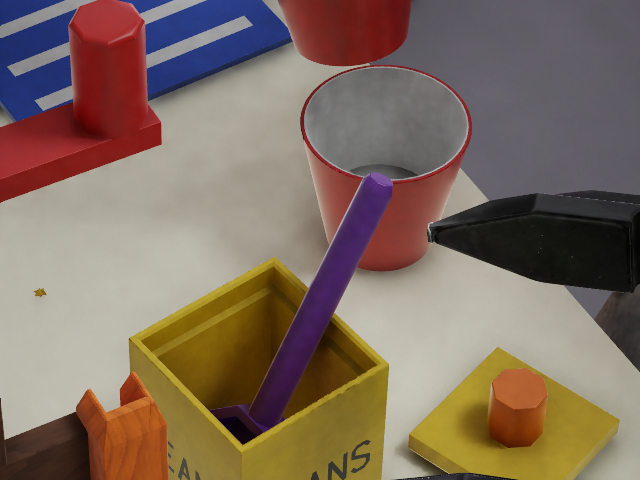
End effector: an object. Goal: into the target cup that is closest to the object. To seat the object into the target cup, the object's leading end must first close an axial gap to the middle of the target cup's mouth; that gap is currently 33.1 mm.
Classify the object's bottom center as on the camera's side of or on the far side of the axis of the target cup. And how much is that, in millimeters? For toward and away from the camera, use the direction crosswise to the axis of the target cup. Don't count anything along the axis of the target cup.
Far side, 2.8 mm
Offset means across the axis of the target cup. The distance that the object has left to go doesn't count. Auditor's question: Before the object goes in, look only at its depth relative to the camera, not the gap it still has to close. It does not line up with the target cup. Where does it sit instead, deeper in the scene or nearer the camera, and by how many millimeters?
Deeper in the scene, 2.8 mm
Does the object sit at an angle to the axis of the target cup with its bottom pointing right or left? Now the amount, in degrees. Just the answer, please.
Right, 8°
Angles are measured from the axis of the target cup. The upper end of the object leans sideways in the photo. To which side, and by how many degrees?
Left, 8°
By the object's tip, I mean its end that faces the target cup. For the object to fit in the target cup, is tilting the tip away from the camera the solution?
Yes
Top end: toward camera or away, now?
away
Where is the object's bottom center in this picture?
(350, 35)
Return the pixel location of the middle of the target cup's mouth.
(386, 122)
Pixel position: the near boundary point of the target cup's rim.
(383, 179)
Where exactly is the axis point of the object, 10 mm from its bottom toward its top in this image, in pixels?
(347, 7)
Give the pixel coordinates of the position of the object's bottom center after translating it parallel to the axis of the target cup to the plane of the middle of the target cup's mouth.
(347, 114)
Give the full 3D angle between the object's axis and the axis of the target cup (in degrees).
12°
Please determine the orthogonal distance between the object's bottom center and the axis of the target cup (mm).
12.6 mm
